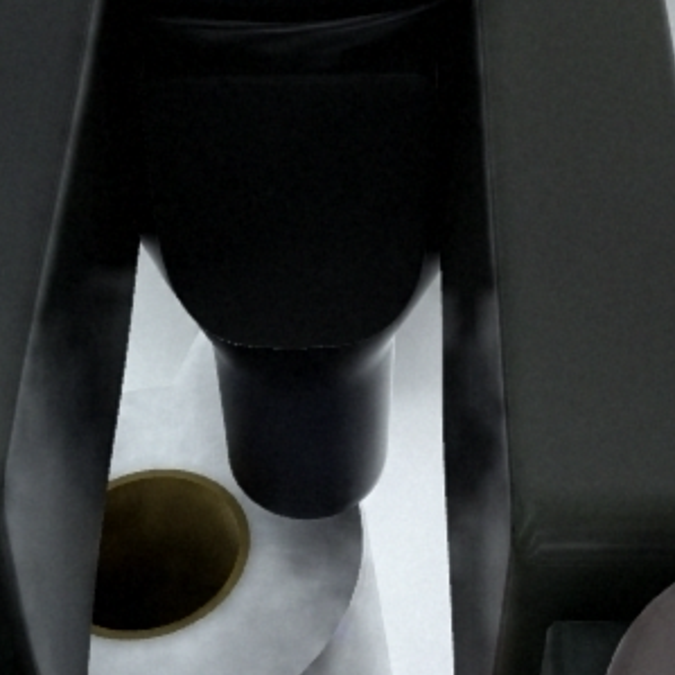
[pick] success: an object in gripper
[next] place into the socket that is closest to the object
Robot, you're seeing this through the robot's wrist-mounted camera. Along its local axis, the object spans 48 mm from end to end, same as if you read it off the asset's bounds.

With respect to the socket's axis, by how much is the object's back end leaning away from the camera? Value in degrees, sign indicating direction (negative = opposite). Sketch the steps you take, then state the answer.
If it were straight, the object would be seen about 39° from end-on
It's seen about 29° from end-on
Its back end leans 39 - 29 = 10° nearer to the camera, so its leading end points further from the camera
Answer: -10
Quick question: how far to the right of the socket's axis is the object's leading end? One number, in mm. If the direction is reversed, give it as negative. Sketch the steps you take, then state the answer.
Leading end at (307, 451), socket at (145, 551)
Gap along the axis ≈ 3.2 mm
Pushed straight in, it lands at (313, 480)
Its miss has a component of 180.8 px to the right
Scale that way ≈ 14.6 px/mm
Offset = 180.8 / 14.6 = 12.4 mm
Answer: 12.4
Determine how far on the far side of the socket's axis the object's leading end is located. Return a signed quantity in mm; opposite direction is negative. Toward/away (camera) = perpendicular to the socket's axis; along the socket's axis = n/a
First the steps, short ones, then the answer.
Leading end at (307, 451), socket at (145, 551)
Gap along the axis ≈ 3.2 mm
Pushed straight in, it lands at (313, 480)
Its miss has a component of 22.7 px further from the camera
Scale that way ≈ 11.56 px/mm
Offset = 22.7 / 11.56 = 2.0 mm
Answer: 2.0
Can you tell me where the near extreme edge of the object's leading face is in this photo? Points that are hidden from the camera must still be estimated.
(328, 521)
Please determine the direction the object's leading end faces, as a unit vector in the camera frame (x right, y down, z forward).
[0.04, 0.50, 0.86]
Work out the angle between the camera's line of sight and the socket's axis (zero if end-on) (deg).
37°
